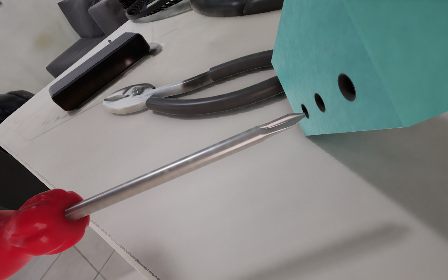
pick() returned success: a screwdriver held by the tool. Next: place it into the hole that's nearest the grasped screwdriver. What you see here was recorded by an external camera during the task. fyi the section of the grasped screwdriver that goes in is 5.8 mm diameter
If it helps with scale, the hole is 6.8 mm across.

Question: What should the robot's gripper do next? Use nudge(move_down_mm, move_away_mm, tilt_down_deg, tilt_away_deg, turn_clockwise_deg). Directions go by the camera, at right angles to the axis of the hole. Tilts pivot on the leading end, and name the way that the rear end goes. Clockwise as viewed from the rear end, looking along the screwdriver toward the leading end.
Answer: nudge(-1.7, 7.1, 1, 1, 0)

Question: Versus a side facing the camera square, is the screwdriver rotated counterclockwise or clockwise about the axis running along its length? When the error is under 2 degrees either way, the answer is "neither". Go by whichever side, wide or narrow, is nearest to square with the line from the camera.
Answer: Counterclockwise

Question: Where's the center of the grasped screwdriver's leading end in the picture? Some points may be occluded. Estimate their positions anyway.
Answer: (305, 114)

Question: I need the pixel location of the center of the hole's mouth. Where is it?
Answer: (319, 102)

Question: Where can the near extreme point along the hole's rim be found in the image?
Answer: (322, 101)

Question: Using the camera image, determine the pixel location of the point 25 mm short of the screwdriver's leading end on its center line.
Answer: (235, 144)

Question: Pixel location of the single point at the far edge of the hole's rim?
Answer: (316, 104)

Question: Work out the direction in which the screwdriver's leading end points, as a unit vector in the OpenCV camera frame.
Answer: [0.91, -0.39, -0.11]

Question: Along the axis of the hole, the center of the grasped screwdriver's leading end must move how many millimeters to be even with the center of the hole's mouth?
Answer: 8.0 mm

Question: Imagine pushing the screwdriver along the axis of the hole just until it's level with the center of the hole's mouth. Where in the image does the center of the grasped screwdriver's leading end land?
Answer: (328, 104)

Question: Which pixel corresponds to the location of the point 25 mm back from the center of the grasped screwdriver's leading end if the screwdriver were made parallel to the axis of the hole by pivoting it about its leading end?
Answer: (235, 144)
